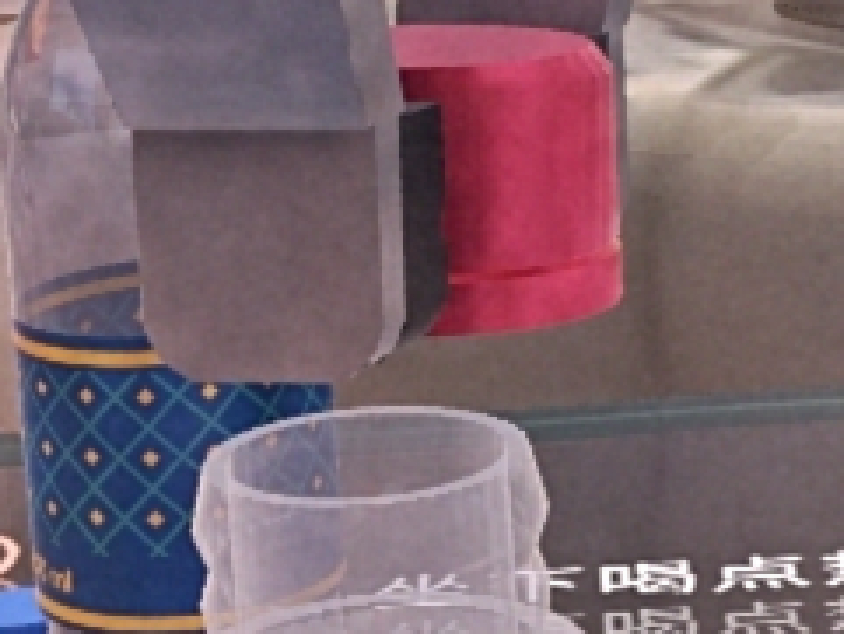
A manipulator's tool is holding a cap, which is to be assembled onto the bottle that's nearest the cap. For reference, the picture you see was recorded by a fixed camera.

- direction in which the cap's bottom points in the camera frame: [0.02, 0.99, 0.11]
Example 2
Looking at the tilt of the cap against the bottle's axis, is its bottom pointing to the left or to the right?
left
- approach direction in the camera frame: [0.06, 0.98, 0.18]
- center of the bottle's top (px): (366, 454)
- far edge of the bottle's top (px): (364, 406)
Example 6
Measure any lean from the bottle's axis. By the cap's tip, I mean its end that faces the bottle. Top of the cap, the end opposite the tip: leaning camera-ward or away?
Away
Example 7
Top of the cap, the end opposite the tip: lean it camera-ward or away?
Camera-ward
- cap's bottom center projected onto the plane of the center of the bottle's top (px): (428, 445)
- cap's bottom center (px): (418, 296)
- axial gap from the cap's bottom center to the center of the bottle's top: 11.8 mm
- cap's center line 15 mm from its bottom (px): (414, 101)
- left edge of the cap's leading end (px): (214, 302)
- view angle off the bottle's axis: 73°
